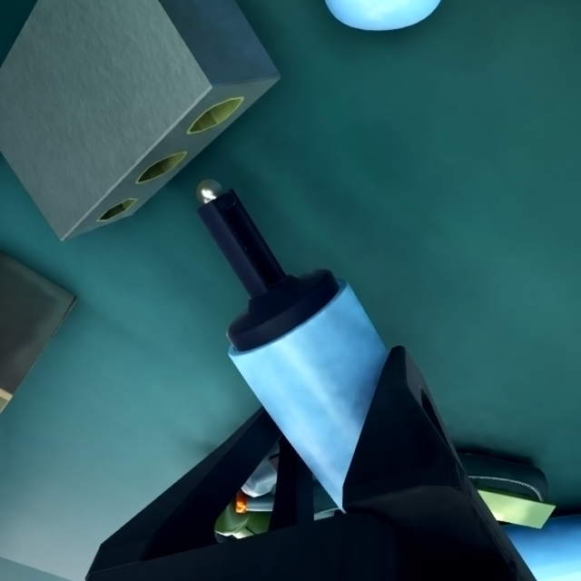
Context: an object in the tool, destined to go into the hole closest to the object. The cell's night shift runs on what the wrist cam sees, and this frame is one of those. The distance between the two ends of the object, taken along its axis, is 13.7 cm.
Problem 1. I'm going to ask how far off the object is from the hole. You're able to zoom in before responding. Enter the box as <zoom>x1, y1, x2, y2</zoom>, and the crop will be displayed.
<zoom>90, 90, 330, 330</zoom>
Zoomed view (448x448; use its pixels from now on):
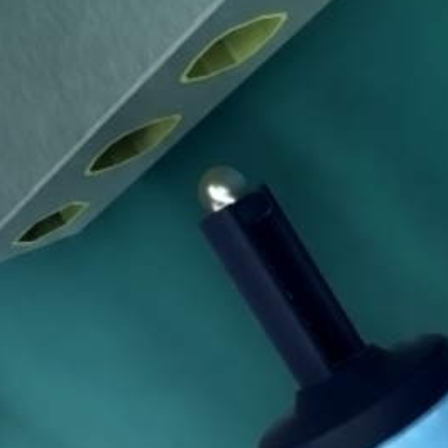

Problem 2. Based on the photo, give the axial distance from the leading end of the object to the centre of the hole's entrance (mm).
8.3

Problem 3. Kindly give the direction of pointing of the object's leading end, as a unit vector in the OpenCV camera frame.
[-0.52, -0.84, -0.19]

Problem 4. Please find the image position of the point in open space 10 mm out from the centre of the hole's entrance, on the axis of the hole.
(171, 204)

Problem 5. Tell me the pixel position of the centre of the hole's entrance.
(133, 144)

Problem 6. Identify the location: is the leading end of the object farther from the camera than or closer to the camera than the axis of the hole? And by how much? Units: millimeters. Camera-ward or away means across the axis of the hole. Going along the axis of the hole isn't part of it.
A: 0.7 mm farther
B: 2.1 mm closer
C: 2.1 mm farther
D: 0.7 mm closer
C

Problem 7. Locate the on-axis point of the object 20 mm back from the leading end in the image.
(282, 285)

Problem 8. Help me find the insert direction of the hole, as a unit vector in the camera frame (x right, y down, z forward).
[-0.53, -0.84, -0.09]

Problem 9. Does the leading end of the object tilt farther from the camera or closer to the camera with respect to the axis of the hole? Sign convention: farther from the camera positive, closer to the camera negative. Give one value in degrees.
-6

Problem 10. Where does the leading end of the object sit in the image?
(209, 169)

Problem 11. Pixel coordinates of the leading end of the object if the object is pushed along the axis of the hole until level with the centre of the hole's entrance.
(178, 120)
